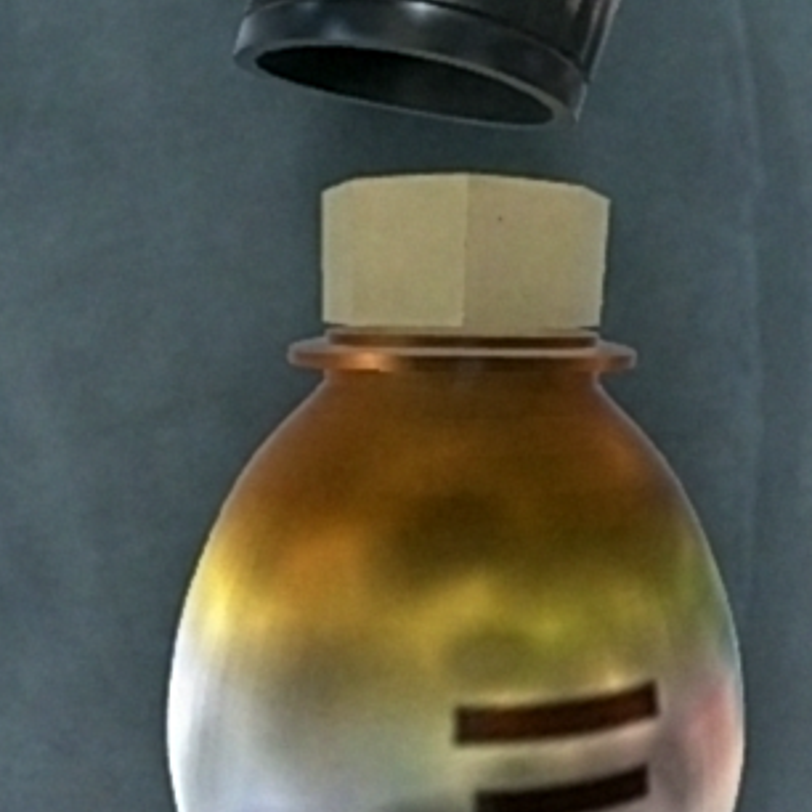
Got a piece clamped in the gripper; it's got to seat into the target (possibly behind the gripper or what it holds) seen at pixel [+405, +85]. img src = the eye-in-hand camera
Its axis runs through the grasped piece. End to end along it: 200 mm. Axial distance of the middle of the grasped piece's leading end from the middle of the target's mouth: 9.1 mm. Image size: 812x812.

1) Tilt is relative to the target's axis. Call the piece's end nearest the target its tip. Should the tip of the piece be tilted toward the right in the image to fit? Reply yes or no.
yes

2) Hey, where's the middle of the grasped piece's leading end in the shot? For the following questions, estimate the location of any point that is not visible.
[466, 188]

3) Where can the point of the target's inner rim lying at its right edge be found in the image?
[554, 120]

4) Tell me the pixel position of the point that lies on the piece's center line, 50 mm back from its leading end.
[456, 657]

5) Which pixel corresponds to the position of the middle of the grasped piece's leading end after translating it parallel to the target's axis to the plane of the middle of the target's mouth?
[493, 102]
